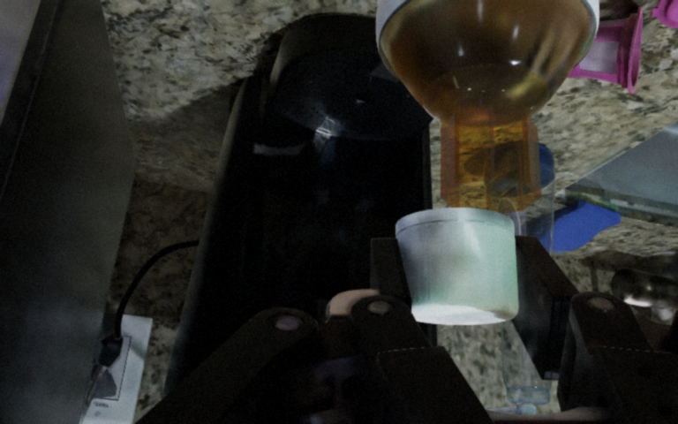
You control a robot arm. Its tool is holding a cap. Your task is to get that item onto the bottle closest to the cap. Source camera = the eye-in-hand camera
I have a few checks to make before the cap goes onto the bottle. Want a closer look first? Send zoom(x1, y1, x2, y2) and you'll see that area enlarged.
zoom(290, 110, 600, 420)
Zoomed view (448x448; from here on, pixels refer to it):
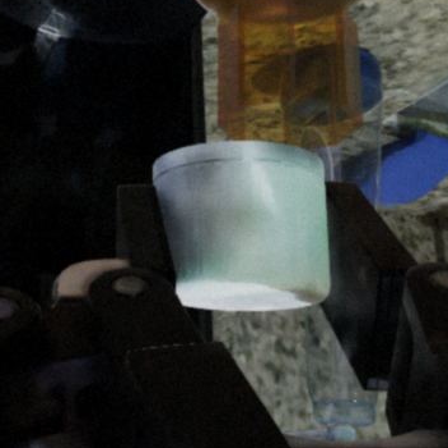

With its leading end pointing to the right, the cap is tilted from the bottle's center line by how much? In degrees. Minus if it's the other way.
-1

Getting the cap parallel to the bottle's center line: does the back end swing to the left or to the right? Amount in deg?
left, 1°

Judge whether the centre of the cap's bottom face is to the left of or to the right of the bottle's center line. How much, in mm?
left, 10 mm

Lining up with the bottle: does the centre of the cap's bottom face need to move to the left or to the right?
right

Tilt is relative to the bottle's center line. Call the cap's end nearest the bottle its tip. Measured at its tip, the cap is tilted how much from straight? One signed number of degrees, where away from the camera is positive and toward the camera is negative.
-3°

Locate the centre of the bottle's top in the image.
(289, 126)

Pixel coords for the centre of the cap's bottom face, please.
(236, 167)

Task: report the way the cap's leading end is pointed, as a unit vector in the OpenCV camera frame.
[0.05, -0.94, 0.33]

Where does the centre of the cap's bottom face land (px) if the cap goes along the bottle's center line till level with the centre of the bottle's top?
(236, 127)
